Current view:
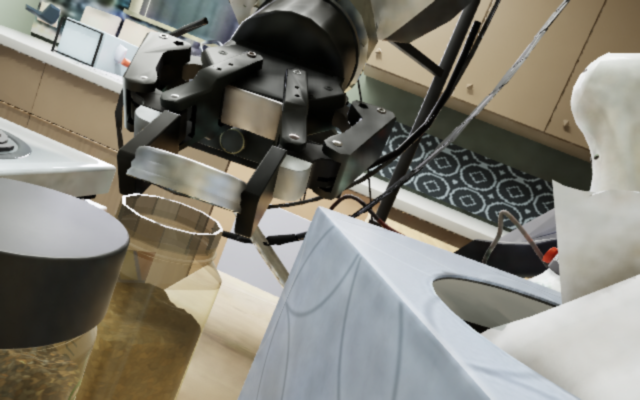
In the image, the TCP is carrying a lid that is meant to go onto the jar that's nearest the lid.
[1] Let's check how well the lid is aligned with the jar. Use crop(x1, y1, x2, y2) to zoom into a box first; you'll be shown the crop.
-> crop(70, 60, 280, 270)
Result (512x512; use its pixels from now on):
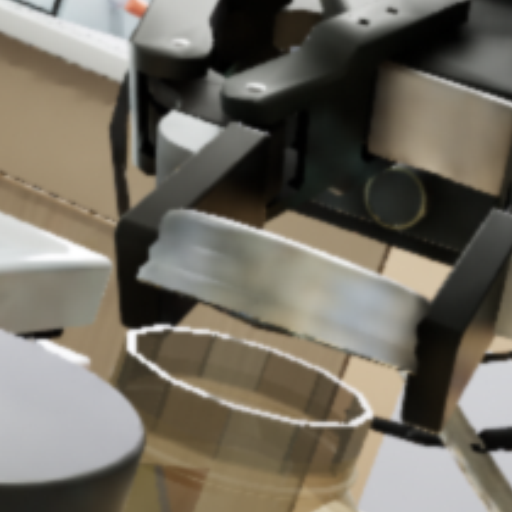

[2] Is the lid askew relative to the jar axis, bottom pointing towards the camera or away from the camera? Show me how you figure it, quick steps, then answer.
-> Bottom at (281, 329)
10 mm back along its center line: (304, 268)
If it were straight, that would be at (303, 269)
The difference has a component of 2.7 px away from the camera
At about 1.11 px/mm, that's 2.7 / 1.11 = 2.4 mm
Its rear end leans asin(2.4 / 10) = 14° that way, so its bottom points towards the camera
Answer: Towards

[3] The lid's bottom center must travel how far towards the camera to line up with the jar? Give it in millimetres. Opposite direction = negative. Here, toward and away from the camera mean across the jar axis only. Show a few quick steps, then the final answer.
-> Bottom at (281, 329), jar at (253, 374)
Gap along the axis ≈ 7.7 mm
Pushed straight on, it lands at (265, 375)
Its miss has a component of 2.5 px away from the camera
Scale that way ≈ 1.74 px/mm
Offset = 2.5 / 1.74 = 1.4 mm
Answer: 1.4

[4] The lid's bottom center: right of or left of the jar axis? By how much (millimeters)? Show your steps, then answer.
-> Bottom at (281, 329), jar at (253, 374)
Gap along the axis ≈ 7.7 mm
Pushed straight on, it lands at (265, 375)
Its miss has a component of 11.6 px right
Scale that way ≈ 6.74 px/mm
Offset = 11.6 / 6.74 = 1.7 mm
Answer: Right, 1.7 mm

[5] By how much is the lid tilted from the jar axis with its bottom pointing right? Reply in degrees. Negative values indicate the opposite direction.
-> -1
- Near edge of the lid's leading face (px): (283, 327)
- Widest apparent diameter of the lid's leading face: 299 px
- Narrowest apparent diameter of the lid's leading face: 4 px
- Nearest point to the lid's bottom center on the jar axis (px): (270, 327)
